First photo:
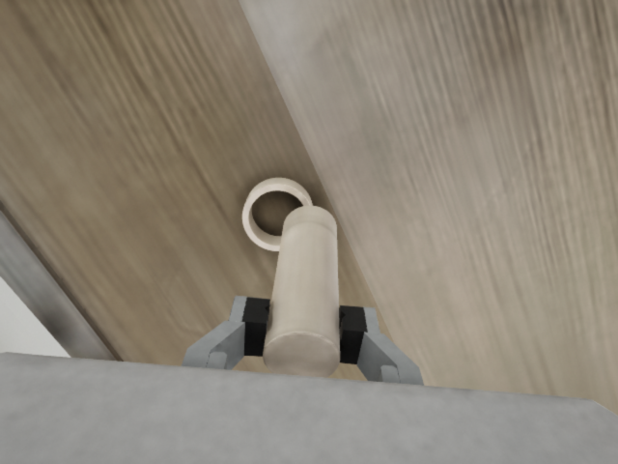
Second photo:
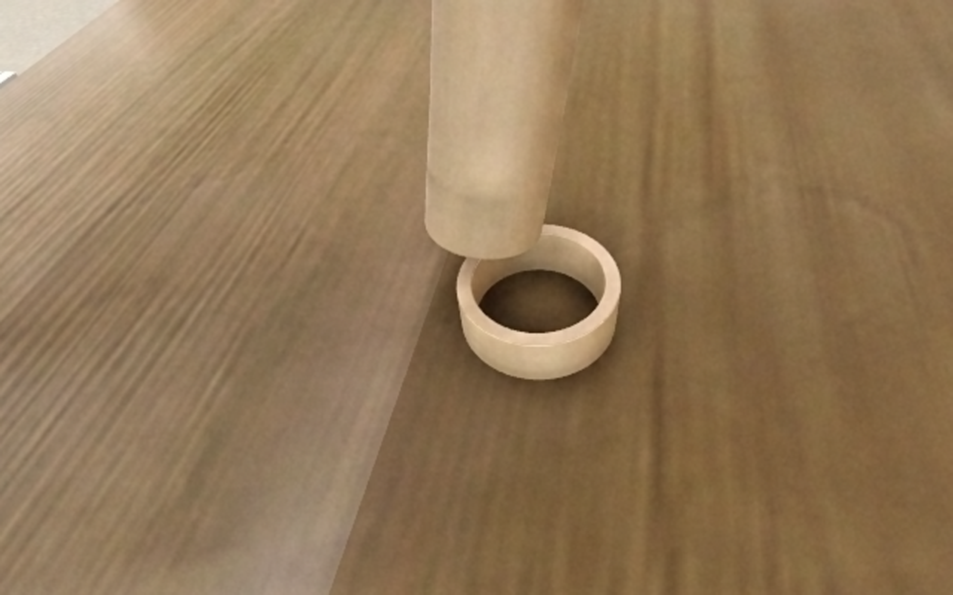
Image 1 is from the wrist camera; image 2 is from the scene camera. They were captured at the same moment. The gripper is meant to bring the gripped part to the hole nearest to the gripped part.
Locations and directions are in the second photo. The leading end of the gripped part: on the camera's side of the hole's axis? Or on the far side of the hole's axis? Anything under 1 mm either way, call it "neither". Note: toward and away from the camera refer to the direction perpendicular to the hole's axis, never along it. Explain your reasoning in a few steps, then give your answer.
The second photo: leading end at (483, 226), hole at (537, 279)
The first photo: leading end at (309, 227), hole at (277, 218)
Let g be the gap along the axis, d the offset away from the second photo's camera, and s the offset to the right in the second photo
s ≈ -12.8 mm
In the second photo it looks 13.7 mm out along the axis: 0.67 g + 0.74 d + 0.05 s = 13.7
In the first photo it looks 18.3 mm across the axis (right is positive): 0.76 d - 0.65 s = 18.3
Solving: g = 6.9 mm, d = 13.1 mm
Final answer: far side
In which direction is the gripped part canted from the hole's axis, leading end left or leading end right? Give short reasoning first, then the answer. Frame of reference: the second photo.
Leading end at (483, 226)
50 mm back along its center line: (503, 18)
If it were straight, that would be at (464, 33)
The difference has a component of 39.1 px right
At about 5.13 px/mm, that's 39.1 / 5.13 = 7.6 mm
Its tail end leans asin(7.6 / 50) = 9° that way, so its leading end points left
Final answer: left
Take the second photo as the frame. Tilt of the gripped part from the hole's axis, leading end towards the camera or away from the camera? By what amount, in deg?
towards, 9°
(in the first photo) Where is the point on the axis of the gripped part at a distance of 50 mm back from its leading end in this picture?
(306, 289)
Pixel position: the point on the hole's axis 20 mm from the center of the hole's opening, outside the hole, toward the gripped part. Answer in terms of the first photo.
(275, 232)
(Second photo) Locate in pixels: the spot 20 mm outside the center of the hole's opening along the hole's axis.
(537, 219)
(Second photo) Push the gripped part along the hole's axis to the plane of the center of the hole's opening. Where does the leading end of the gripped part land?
(485, 245)
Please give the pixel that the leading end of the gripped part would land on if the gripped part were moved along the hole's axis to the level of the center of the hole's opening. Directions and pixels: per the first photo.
(309, 223)
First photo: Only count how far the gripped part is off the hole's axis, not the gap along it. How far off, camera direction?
0.9 mm too far from the camera.
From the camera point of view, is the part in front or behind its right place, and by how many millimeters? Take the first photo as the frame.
Behind, 0.9 mm
